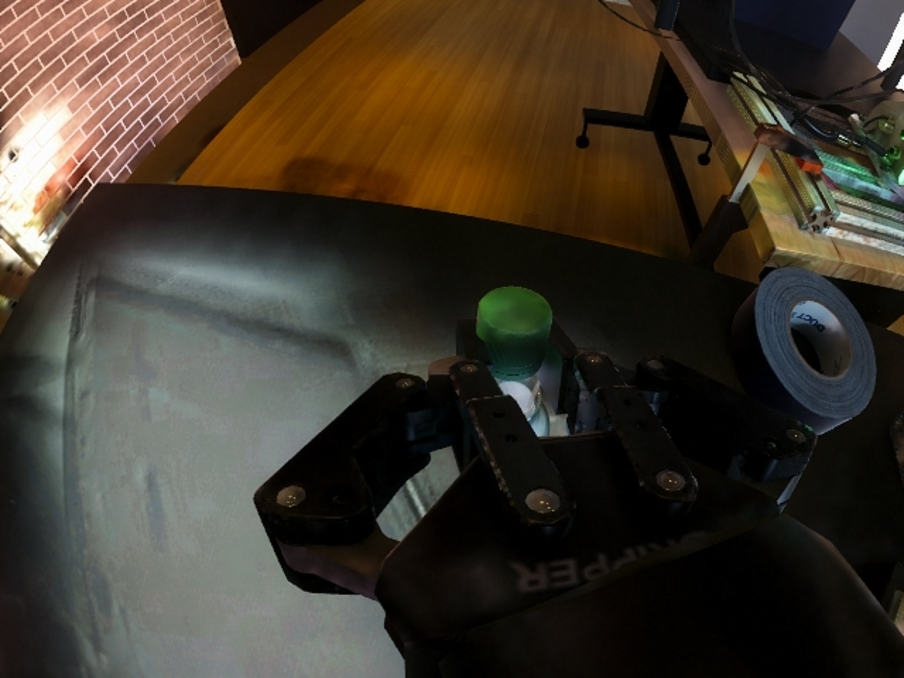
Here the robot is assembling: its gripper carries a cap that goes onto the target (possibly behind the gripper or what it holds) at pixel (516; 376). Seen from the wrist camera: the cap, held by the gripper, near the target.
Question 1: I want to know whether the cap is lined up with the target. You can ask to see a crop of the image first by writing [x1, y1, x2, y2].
[440, 290, 590, 440]
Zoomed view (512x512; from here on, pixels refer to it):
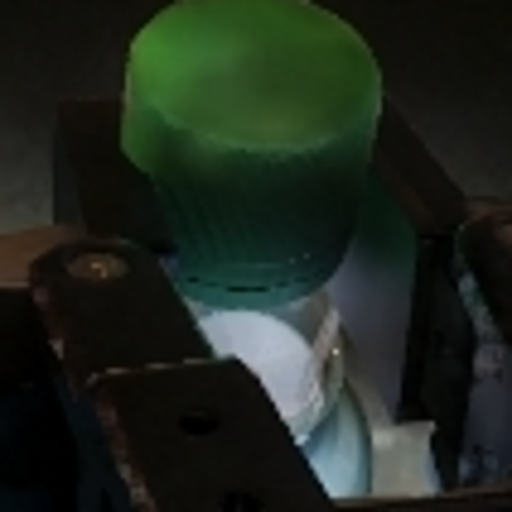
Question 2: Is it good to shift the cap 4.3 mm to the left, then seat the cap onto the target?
Not yet. That move goes the wrong way. Swing the cap's tail end 17° toward the viewer, pivoting on its bottom. Shift the cap 4.3 mm to the right. Then guide it straight on.
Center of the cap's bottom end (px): (234, 222)
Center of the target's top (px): (259, 296)
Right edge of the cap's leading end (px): (349, 241)
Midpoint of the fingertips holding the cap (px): (215, 173)
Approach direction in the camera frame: [0.05, 0.47, 0.88]
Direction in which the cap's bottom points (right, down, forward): [0.00, 0.70, 0.72]
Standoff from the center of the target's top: 19.3 mm
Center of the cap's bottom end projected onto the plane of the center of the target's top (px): (223, 292)
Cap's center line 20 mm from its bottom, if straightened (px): (248, 131)
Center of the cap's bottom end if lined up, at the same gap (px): (274, 226)
